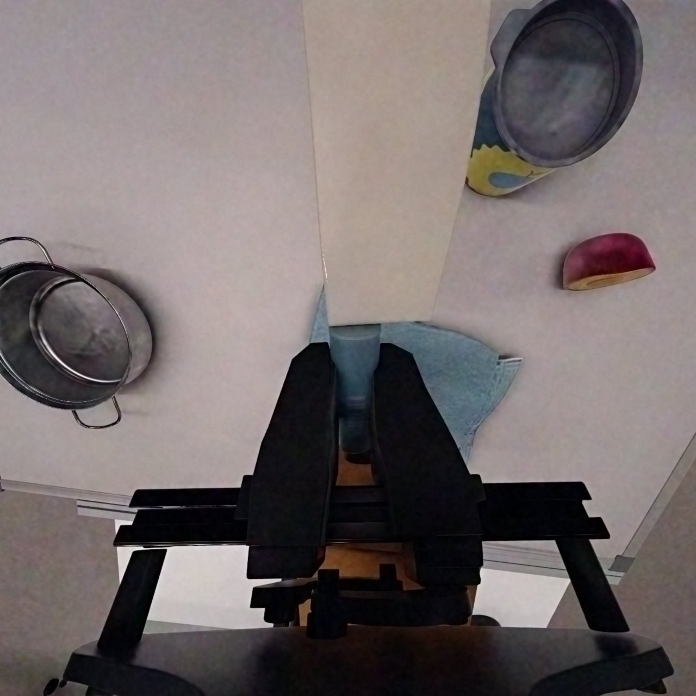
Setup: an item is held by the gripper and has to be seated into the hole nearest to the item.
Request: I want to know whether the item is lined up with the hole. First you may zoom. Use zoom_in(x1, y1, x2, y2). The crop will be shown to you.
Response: zoom_in(280, 330, 460, 510)
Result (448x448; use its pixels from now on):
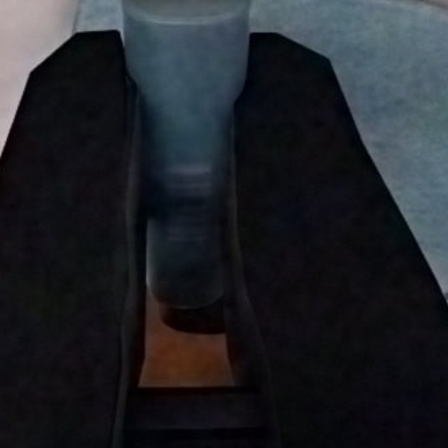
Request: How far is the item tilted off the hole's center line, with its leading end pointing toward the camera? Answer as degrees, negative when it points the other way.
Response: -26
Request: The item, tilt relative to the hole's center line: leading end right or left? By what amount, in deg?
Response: 0°
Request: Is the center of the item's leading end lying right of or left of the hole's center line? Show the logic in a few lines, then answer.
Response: Leading end at (186, 305), hole at (201, 303)
Gap along the axis ≈ 3.9 mm
Pushed straight in, it lands at (186, 324)
Its miss has a component of 15.3 px left
Scale that way ≈ 5.57 px/mm
Offset = 15.3 / 5.57 = 2.7 mm
Answer: Left
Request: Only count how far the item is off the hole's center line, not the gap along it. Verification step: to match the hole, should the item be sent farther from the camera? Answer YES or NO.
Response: YES
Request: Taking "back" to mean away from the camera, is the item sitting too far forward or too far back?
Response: too far forward
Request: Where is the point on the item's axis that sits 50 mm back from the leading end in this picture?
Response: (185, 108)
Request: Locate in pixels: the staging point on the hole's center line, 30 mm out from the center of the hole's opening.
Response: (204, 153)
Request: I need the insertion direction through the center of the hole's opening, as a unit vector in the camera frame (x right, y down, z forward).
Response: [0.00, 0.96, 0.27]
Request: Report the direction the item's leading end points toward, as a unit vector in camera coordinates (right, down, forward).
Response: [0.02, 0.75, 0.66]
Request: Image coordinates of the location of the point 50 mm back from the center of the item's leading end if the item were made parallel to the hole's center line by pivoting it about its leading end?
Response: (189, 26)
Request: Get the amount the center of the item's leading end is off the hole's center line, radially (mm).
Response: 6.4 mm
